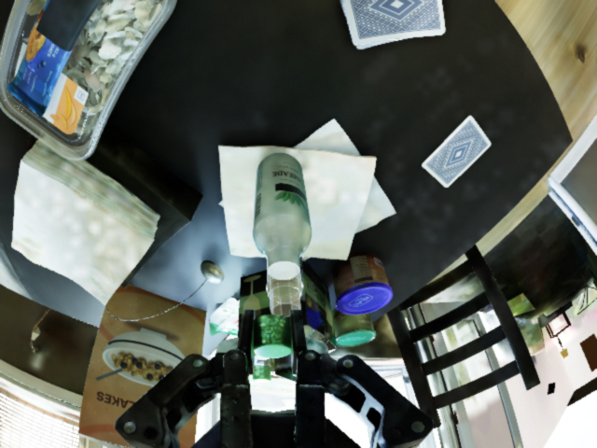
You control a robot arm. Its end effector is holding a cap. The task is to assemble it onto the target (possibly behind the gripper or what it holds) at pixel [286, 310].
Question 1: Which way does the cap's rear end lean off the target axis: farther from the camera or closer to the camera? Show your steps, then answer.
If it were straight, the cap would be seen about 65° from end-on
It's seen about 61° from end-on
Its rear end leans 65 - 61 = 4° closer to the camera, so its leading end points farther from the camera
So: closer
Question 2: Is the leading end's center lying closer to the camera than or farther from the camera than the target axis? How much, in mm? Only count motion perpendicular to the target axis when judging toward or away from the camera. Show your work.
Leading end at (271, 323), target at (286, 310)
Gap along the axis ≈ 7.7 mm
Pushed straight on, it lands at (271, 313)
Its miss has a component of 2.5 px farther from the camera
Scale that way ≈ 0.69 px/mm
Offset = 2.5 / 0.69 = 3.6 mm
So: farther, 3.6 mm
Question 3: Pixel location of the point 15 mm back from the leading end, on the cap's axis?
(272, 344)
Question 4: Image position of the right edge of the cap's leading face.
(291, 323)
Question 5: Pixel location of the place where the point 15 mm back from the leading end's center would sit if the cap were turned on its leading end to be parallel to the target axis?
(272, 345)
